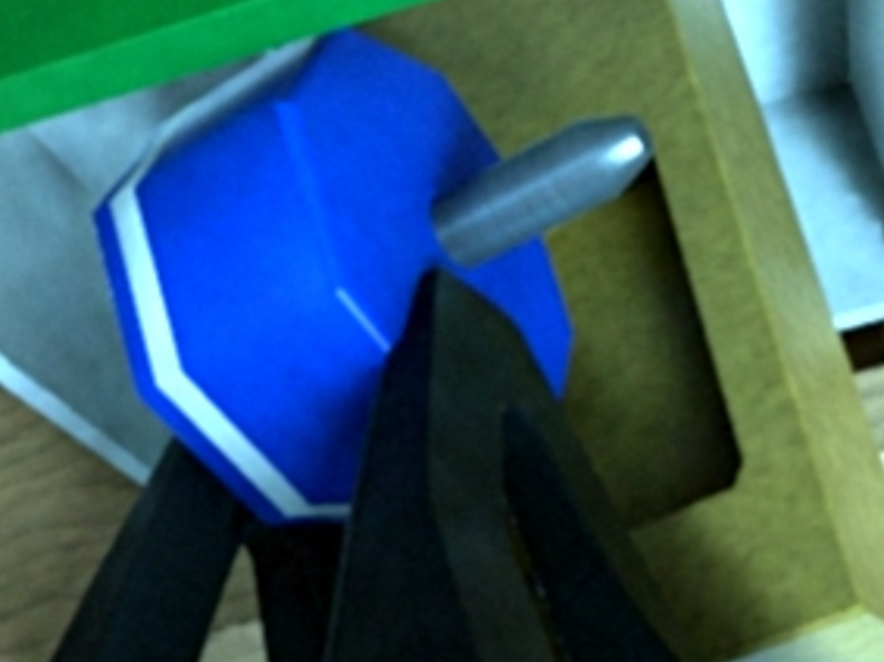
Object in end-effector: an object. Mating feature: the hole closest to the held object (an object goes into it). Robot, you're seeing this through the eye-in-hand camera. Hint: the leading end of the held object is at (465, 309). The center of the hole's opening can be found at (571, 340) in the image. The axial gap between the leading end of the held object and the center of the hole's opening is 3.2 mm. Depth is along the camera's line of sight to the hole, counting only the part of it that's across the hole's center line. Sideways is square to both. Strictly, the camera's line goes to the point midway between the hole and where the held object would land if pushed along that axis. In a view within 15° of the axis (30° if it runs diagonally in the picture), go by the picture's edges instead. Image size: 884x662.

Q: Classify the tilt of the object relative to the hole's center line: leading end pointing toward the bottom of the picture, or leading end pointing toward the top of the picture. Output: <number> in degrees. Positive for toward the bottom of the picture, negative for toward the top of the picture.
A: -10
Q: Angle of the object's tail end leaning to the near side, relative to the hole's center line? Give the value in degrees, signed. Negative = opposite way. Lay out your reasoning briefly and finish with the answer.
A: Leading end at (465, 309)
30 mm back along its center line: (304, 273)
If it were straight, that would be at (293, 200)
The difference has a component of 40.6 px to the near side
At about 6.64 px/mm, that's 40.6 / 6.64 = 6.1 mm
Its tail end leans asin(6.1 / 30) = 12° that way, so its leading end points to the far side
Final answer: 12
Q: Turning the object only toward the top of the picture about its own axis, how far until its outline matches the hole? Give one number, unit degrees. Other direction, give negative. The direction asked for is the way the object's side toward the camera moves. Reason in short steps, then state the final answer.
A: Across its leading end, its midline runs from (440, 228) to (491, 392)
Matched to the hole, that would run from (437, 230) to (494, 391)
So it's rolled about 2° toward the bottom of the picture
Final answer: 2
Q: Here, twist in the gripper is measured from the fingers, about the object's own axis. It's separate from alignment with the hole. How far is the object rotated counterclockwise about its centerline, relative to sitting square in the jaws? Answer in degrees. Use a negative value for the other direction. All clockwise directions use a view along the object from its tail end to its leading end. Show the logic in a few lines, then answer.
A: Across its leading end, its midline runs from (440, 228) to (491, 392)
Square in the fingers, that would run from (438, 229) to (493, 391)
So it's rolled about 1° clockwise
Final answer: -1
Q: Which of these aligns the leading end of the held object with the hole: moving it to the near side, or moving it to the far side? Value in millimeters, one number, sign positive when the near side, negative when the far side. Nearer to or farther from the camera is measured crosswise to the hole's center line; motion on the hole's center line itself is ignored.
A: 13.4
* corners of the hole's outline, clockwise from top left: (430, 227), (641, 109), (749, 481), (498, 586)
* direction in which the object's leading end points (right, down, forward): [0.45, 0.04, 0.89]
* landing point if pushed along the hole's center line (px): (480, 319)
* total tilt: 16°
